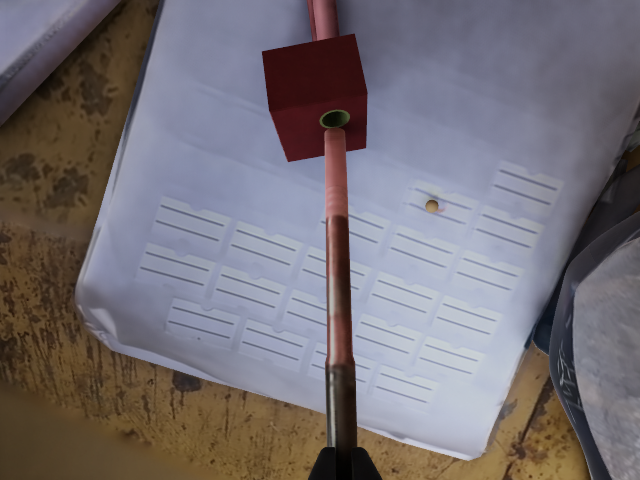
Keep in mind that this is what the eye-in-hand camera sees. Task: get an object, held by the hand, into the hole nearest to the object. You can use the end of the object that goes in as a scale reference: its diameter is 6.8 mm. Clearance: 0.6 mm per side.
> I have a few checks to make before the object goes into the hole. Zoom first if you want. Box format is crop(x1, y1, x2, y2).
crop(270, 90, 400, 220)
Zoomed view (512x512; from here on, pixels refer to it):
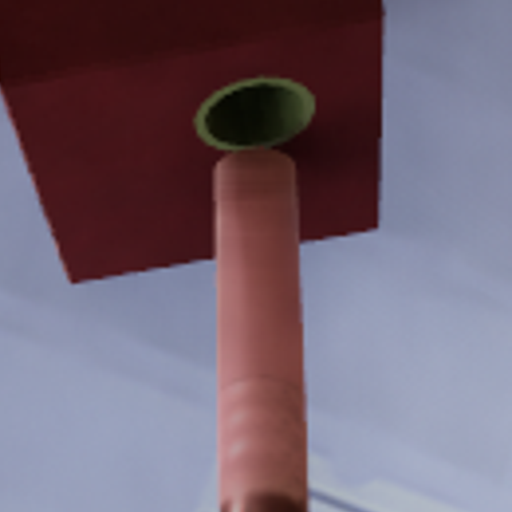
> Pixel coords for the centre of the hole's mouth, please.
(254, 115)
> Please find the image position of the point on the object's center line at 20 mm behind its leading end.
(260, 377)
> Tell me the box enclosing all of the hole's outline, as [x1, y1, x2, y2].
[204, 83, 304, 145]
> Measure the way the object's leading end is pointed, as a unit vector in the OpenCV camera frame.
[-0.01, -0.94, 0.34]
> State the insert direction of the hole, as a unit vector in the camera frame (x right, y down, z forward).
[-0.14, -0.94, 0.31]
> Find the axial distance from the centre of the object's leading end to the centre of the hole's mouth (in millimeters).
1.3
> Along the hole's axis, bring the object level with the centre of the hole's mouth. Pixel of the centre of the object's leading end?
(253, 147)
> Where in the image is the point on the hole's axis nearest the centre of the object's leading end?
(257, 129)
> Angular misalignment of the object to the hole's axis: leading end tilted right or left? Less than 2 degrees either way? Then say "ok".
right
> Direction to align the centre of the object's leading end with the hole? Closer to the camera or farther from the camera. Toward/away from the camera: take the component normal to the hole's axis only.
closer
